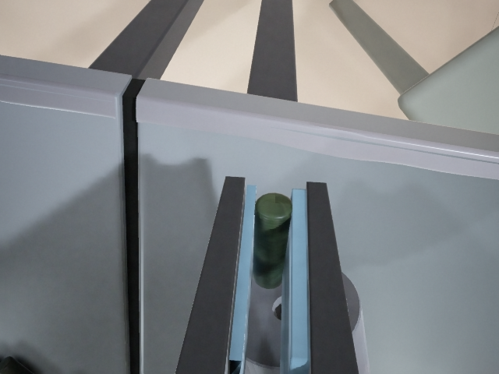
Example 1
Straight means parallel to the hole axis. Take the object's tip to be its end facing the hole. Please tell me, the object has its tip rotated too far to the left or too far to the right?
Too far to the left.
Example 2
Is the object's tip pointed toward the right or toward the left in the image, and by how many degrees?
Toward the left, 9°
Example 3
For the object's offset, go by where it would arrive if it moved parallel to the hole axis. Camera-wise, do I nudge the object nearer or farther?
nearer
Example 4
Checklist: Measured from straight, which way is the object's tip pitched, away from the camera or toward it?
The tip is pitched 22° away from the camera.
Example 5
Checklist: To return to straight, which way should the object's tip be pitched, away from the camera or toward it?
The tip should be pitched 22° toward the camera.
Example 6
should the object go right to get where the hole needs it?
yes
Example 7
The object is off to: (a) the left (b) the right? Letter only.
a
